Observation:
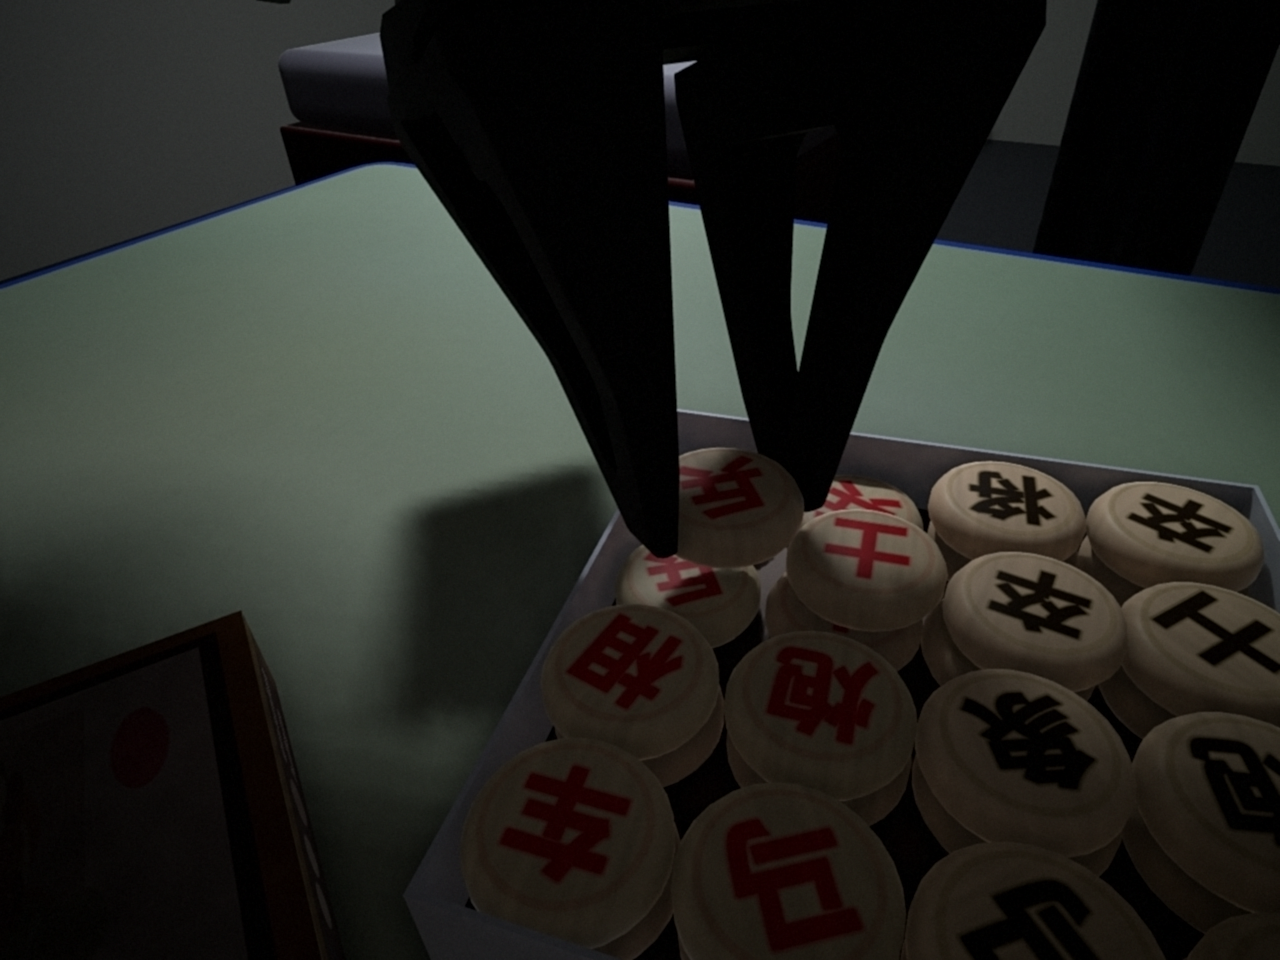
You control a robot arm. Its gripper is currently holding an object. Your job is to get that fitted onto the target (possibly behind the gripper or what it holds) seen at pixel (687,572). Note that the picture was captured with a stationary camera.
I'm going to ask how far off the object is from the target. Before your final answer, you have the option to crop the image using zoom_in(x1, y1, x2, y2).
zoom_in(570, 440, 900, 770)
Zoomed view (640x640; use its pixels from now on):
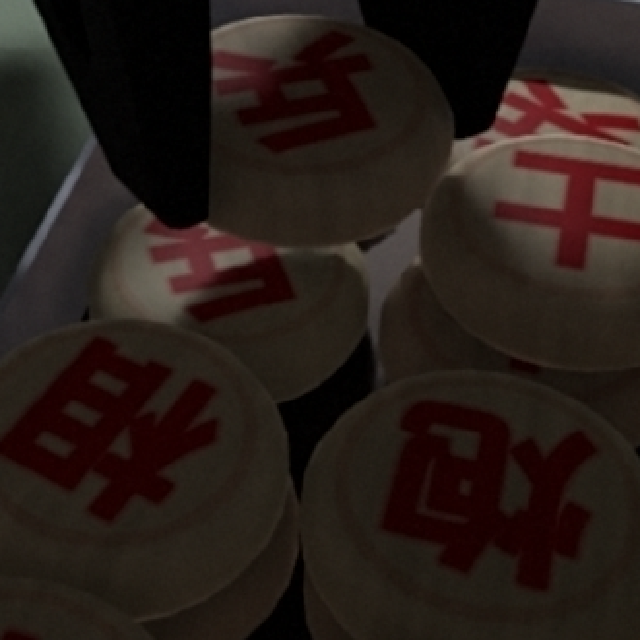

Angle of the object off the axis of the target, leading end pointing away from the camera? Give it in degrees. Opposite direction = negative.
1

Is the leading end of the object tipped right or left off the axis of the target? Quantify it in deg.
0°
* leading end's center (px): (296, 160)
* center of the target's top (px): (227, 257)
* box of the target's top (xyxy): [95, 172, 361, 354]
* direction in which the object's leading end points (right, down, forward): [0.04, 0.79, 0.61]
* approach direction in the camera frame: [0.04, 0.81, 0.59]
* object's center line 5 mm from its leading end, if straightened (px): (297, 116)
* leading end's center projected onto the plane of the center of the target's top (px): (293, 256)
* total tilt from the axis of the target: 1°
